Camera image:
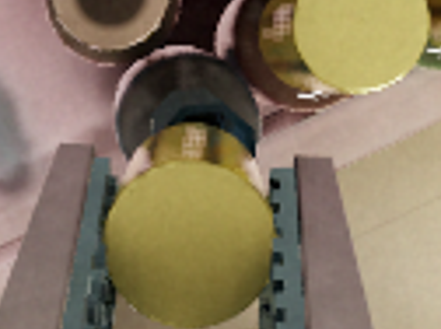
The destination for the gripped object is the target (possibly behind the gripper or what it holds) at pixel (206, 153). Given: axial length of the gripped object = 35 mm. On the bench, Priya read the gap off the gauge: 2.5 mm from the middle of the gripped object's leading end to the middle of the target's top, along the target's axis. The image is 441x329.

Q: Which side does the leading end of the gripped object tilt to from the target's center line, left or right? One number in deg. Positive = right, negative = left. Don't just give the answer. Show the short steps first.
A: Leading end at (192, 191)
30 mm back along its center line: (189, 236)
If it were straight, that would be at (211, 235)
The difference has a component of 21.3 px left
At about 8.18 px/mm, that's 21.3 / 8.18 = 2.6 mm
Its back end leans asin(2.6 / 30) = 5° that way, so its leading end points right
Answer: 5

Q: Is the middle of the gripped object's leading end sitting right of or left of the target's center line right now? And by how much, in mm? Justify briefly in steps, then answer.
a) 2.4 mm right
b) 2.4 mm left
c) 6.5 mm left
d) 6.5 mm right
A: Leading end at (192, 191), target at (206, 153)
Gap along the axis ≈ 2.5 mm
Pushed straight on, it lands at (191, 188)
Its miss has a component of 15.2 px left
Scale that way ≈ 6.43 px/mm
Offset = 15.2 / 6.43 = 2.4 mm
Answer: b

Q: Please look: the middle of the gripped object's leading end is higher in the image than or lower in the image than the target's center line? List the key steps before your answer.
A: Leading end at (192, 191), target at (206, 153)
Gap along the axis ≈ 2.5 mm
Pushed straight on, it lands at (191, 188)
Its miss has a component of 34.6 px down in the image
Scale that way ≈ 6.37 px/mm
Offset = 34.6 / 6.37 = 5.4 mm
Answer: lower
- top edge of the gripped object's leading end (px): (192, 122)
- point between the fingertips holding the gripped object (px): (190, 235)
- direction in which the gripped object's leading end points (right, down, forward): [0.04, -0.16, 0.99]
